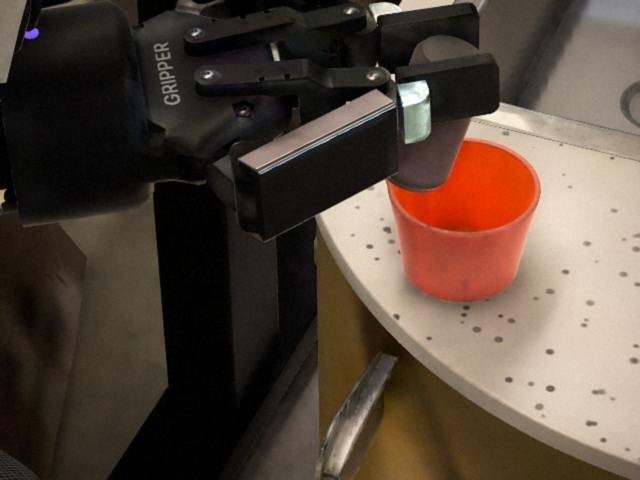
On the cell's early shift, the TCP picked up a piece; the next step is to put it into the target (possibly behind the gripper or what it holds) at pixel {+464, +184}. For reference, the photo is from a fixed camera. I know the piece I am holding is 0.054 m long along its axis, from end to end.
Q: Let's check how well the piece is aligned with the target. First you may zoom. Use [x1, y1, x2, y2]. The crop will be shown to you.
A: [170, 10, 560, 400]
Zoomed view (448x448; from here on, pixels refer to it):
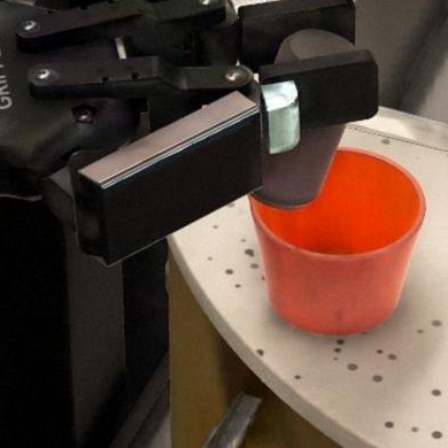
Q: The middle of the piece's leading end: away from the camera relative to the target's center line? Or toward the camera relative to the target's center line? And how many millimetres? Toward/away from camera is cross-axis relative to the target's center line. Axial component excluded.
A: 21 mm toward
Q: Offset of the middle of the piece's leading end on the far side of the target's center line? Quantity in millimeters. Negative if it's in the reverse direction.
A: -21
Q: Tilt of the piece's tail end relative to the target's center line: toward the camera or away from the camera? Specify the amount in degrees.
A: 4 deg away
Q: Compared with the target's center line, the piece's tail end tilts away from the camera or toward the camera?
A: away
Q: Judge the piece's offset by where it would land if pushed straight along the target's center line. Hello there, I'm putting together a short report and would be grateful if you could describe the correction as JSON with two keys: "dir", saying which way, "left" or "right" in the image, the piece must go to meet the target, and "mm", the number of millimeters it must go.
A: {"dir": "right", "mm": 20}
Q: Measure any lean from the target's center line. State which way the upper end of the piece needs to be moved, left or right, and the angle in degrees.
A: Left, 15 degrees
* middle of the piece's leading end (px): x=275, y=186
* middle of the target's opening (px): x=337, y=200
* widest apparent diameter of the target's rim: 162 px
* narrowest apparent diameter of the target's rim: 104 px
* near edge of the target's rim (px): x=336, y=254
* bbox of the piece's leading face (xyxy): [238, 161, 313, 211]
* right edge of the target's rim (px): x=419, y=204
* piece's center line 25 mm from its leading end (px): x=298, y=125
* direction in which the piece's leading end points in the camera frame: [-0.27, 0.75, 0.60]
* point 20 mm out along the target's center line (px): x=340, y=153
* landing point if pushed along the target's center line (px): x=274, y=240
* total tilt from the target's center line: 16 deg
